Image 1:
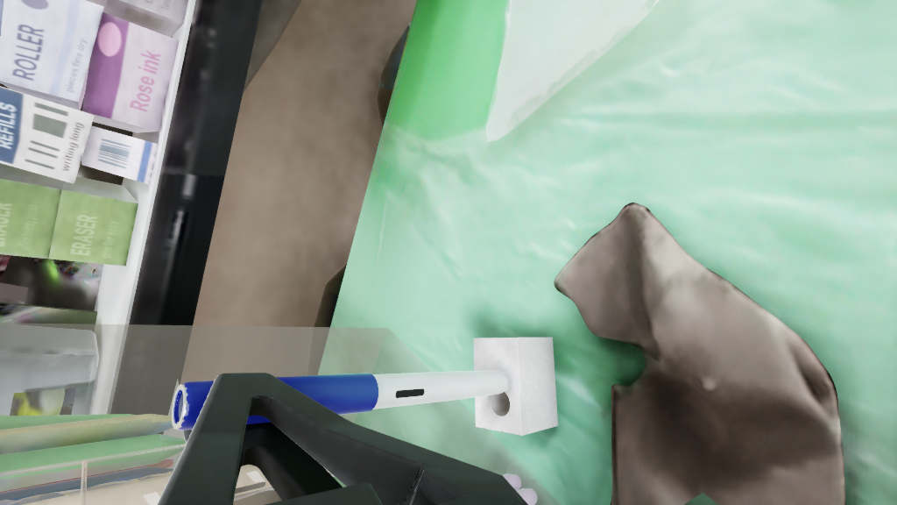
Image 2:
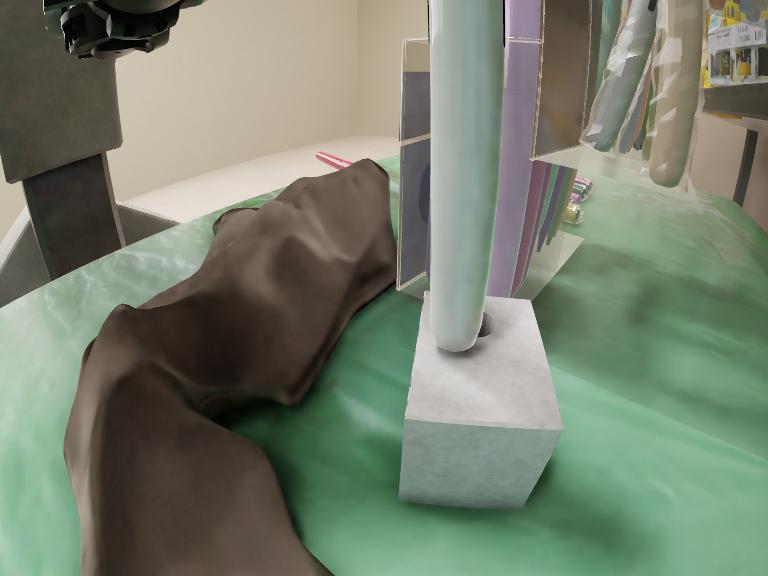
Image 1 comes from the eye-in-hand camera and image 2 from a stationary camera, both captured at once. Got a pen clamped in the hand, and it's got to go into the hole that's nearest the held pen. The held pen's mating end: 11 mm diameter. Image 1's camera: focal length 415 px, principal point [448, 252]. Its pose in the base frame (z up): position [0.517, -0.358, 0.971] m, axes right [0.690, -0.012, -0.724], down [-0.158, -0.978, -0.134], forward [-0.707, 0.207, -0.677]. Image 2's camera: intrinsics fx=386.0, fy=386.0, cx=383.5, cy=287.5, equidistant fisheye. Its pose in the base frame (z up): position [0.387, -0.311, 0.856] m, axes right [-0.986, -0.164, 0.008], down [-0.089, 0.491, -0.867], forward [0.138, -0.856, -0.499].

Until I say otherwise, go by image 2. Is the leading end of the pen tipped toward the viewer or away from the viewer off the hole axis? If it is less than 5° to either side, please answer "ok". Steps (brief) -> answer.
If it were straight, the pen would be seen about 53° from end-on
It's seen about 51° from end-on
Its tail end leans 53 - 51 = 2° toward the viewer, so its leading end points away from the viewer
Answer: ok
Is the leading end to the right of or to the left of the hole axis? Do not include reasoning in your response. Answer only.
Left
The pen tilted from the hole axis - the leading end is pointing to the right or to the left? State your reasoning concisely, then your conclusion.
Leading end at [453, 342]
50 mm back along its center line: [467, 94]
If it were straight, that would be at [477, 94]
The difference has a component of 10.4 px to the left
At about 6.15 px/mm, that's 10.4 / 6.15 = 1.7 mm
Its tail end leans asin(1.7 / 50) = 2° that way, so its leading end points to the right
Answer: Right
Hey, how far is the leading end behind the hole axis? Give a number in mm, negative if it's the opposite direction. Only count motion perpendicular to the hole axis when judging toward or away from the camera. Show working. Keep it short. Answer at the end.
Image 2: leading end at [453, 342], hole at [470, 322]
Image 1: leading end at [504, 381], hole at [500, 403]
Let g be the gap along the axis, d the offset away from image 2's camera, and s the offset to the right in image 2
s ≈ -3.2 mm
In image 2 it looks -4.9 mm out along the axis: 0.83 g + 0.56 d + 0.01 s = -4.9
In image 1 it looks -9.3 mm across the axis (down is positive): 0.95 d - 0.3 s = -9.3
Solving: g = 1.4 mm, d = -10.8 mm
Answer: -10.8
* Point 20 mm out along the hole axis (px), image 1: [472, 407]
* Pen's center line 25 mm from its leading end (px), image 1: [470, 384]
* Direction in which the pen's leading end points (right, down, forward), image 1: [0.70, 0.17, 0.70]
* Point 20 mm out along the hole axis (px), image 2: [481, 245]
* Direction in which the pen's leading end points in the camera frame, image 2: [0.03, 0.85, 0.52]
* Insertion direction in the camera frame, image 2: [-0.01, 0.87, 0.50]
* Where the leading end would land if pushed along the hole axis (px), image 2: [452, 347]
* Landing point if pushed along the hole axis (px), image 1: [505, 381]
